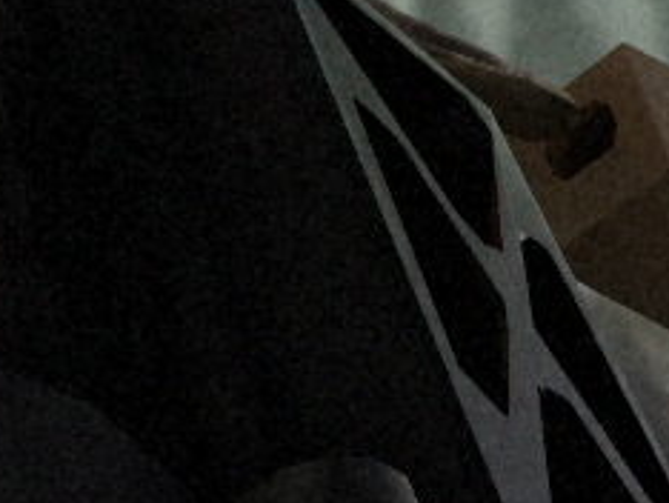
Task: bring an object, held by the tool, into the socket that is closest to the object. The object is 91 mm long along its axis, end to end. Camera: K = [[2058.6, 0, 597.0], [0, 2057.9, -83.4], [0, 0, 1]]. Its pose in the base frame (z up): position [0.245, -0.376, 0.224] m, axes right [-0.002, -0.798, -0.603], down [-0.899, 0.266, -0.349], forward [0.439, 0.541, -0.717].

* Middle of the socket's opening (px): x=580, y=139
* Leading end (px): x=563, y=125
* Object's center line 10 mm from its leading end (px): x=508, y=99
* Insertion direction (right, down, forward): [0.60, 0.35, 0.72]
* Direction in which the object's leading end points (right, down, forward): [0.44, 0.30, 0.85]
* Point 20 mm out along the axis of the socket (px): x=426, y=71
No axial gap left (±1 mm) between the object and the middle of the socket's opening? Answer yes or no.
Yes
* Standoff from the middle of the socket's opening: 0.4 mm
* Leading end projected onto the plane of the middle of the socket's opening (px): x=566, y=127
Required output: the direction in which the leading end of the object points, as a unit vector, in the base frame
[0.10, 0.18, -0.98]
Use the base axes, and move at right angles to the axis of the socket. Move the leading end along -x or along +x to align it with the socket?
-x
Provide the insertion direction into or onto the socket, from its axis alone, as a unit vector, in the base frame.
[0.00, 0.00, -1.00]
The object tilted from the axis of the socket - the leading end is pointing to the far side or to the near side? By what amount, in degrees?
12° to the far side
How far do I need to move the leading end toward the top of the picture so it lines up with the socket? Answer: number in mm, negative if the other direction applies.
-0.5
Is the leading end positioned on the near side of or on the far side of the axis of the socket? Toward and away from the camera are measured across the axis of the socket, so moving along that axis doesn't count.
Far side
